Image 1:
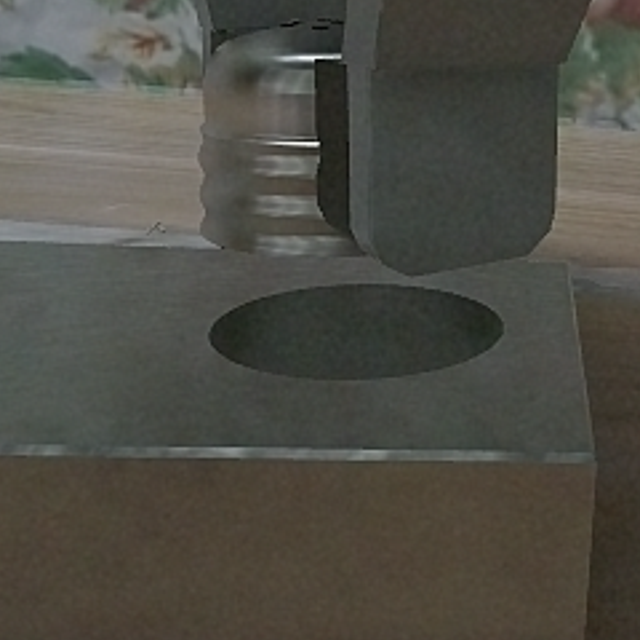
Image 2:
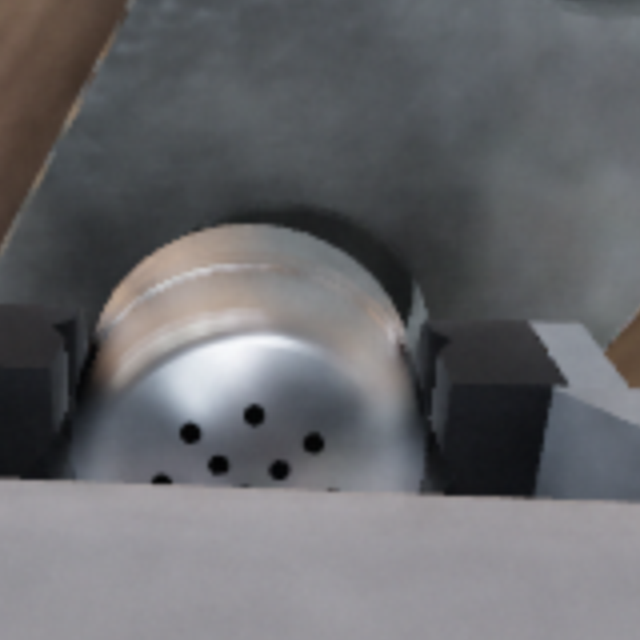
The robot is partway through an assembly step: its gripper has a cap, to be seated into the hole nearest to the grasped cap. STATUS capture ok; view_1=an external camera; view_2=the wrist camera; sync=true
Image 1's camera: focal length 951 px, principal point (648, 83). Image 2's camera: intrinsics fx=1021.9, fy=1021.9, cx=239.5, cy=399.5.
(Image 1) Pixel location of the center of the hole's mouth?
(362, 325)

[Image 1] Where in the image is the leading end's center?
(357, 216)

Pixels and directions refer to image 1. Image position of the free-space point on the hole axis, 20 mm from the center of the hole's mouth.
(371, 159)

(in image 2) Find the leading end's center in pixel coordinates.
(249, 380)

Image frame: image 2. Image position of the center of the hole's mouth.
(280, 342)

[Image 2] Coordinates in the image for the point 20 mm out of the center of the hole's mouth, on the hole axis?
(281, 432)

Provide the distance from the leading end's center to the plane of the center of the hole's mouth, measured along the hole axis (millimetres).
14.1 mm

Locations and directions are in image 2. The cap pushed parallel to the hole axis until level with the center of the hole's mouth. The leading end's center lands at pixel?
(252, 322)

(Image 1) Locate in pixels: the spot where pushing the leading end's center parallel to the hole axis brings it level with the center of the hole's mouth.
(351, 337)

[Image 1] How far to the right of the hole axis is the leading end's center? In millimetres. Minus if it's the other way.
-1.1

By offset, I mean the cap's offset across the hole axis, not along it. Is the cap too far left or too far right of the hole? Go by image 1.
left

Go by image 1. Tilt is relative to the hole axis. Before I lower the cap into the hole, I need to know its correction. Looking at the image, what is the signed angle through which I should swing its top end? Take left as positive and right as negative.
-4°

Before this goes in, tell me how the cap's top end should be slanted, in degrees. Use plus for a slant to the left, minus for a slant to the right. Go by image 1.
-4°

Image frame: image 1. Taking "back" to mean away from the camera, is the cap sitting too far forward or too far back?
too far forward

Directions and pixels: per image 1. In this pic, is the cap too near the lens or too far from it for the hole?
Too near

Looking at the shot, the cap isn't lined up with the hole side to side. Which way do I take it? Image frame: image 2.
Right

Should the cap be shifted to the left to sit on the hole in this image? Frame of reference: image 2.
No
